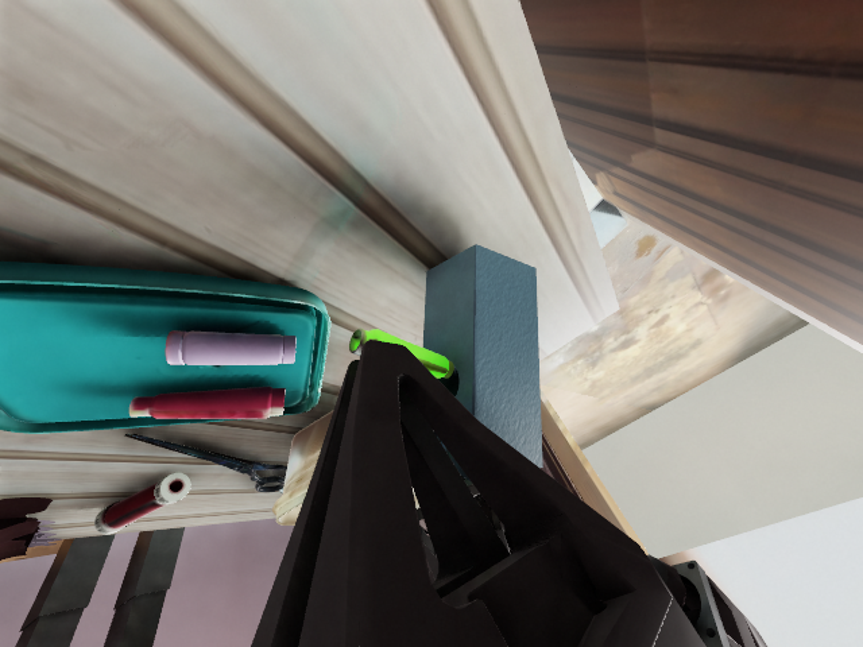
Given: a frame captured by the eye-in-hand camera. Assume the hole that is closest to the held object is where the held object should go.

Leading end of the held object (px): [447, 369]
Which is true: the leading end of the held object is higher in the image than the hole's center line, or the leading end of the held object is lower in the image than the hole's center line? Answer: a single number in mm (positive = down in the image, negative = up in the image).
-4.8
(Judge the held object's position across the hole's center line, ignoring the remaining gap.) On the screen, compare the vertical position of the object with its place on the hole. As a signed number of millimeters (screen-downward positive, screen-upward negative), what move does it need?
+4.8 mm
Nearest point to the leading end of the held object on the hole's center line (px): [446, 381]
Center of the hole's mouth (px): [447, 381]
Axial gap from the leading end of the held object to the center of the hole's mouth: 0.9 mm
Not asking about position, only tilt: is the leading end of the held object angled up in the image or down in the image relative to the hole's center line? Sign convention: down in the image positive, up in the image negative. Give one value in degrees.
+10
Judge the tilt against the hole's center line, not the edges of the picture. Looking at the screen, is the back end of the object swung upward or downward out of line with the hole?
upward
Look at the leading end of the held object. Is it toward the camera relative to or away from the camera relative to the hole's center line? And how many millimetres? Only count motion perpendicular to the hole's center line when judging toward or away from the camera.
Toward, 0.9 mm
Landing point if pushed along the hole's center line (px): [449, 369]
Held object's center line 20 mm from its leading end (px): [410, 357]
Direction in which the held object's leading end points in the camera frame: [0.73, 0.33, 0.60]
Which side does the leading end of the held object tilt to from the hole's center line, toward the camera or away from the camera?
Away
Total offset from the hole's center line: 4.9 mm
